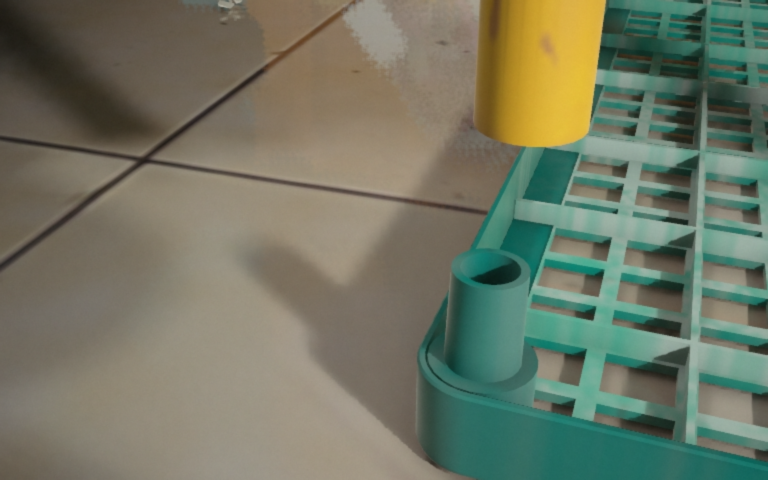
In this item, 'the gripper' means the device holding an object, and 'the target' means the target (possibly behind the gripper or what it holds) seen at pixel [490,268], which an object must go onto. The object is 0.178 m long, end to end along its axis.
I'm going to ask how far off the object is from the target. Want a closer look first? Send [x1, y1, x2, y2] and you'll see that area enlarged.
[320, 0, 730, 410]
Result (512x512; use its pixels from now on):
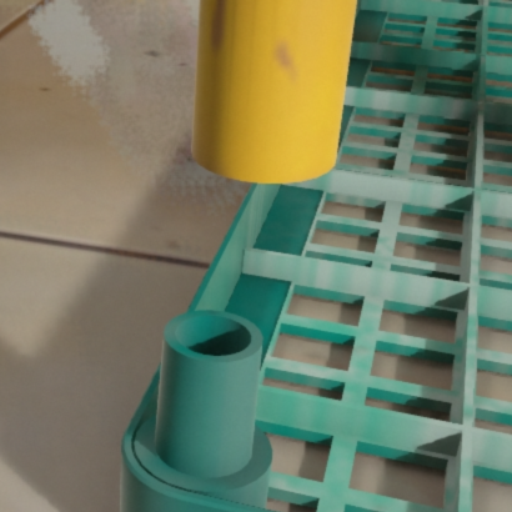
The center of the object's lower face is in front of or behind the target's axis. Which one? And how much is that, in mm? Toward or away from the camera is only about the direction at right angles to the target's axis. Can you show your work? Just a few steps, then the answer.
Lower end at (263, 154), target at (213, 335)
Gap along the axis ≈ 33.0 mm
Pushed straight on, it lands at (241, 356)
Its miss has a component of 18.8 px toward the viewer
Scale that way ≈ 3.43 px/mm
Offset = 18.8 / 3.43 = 5.5 mm
So: 5.5 mm in front
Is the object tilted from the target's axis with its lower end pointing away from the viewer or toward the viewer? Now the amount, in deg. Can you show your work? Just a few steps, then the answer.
If it were straight, the object would be seen about 68° from end-on
It's seen about 68° from end-on
Its upper end leans 68 - 68 = 0°
So: 0°
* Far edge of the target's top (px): (216, 310)
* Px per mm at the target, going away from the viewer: 3.3
